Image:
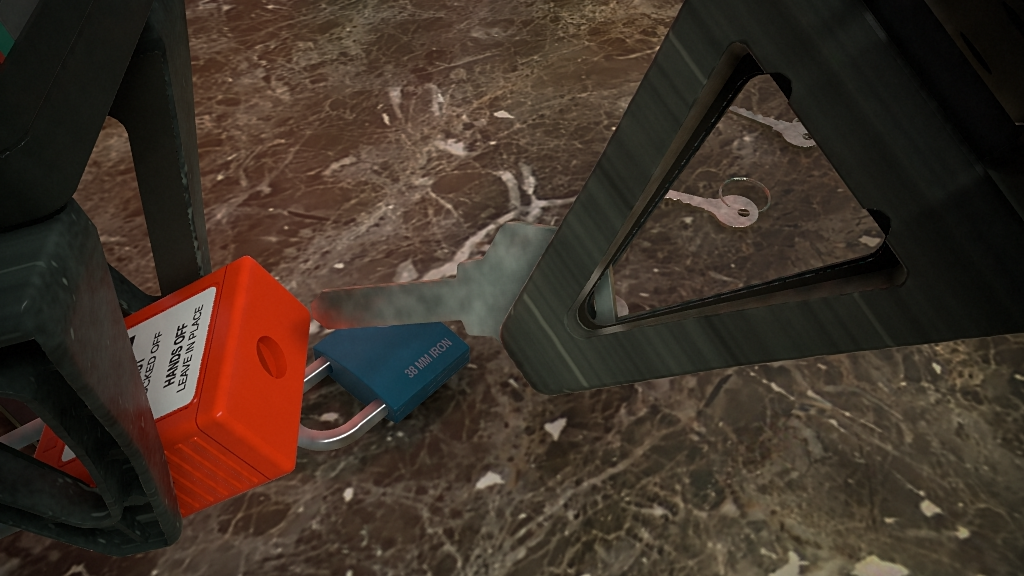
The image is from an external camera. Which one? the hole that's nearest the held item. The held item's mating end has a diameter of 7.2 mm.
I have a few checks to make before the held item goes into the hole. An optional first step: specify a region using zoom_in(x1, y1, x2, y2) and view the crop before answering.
zoom_in(230, 190, 490, 450)
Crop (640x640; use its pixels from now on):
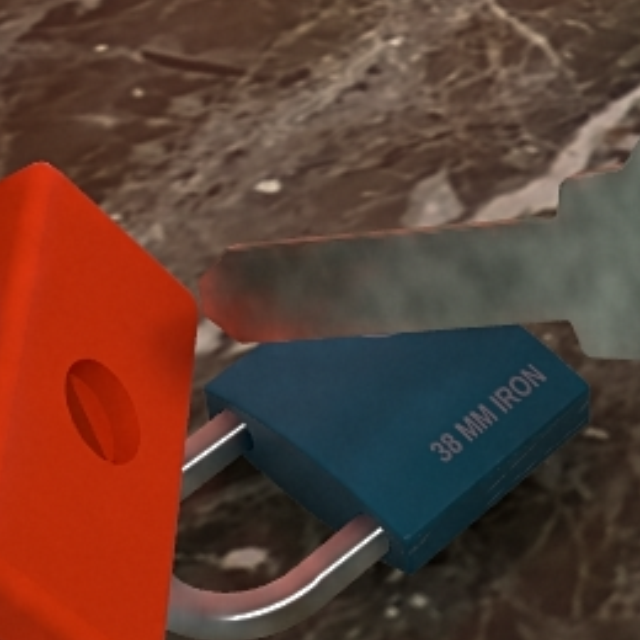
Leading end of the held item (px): [206, 296]
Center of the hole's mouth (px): [103, 411]
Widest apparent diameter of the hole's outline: 114 px
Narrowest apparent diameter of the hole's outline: 62 px
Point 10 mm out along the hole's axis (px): [213, 359]
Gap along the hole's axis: 10 mm
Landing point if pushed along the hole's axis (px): [101, 347]
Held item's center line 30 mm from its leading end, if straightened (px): [553, 128]
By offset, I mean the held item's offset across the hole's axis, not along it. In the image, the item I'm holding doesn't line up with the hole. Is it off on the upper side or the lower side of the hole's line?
upper
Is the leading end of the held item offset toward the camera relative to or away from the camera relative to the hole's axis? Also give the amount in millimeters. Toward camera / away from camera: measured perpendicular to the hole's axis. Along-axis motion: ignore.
Away, 4 mm
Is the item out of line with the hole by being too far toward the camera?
No
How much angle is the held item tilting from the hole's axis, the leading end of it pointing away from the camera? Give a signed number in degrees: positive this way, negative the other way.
+4.5
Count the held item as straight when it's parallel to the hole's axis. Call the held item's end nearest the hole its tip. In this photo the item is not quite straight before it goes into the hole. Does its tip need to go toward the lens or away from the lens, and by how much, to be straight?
Toward the lens, 4.5°
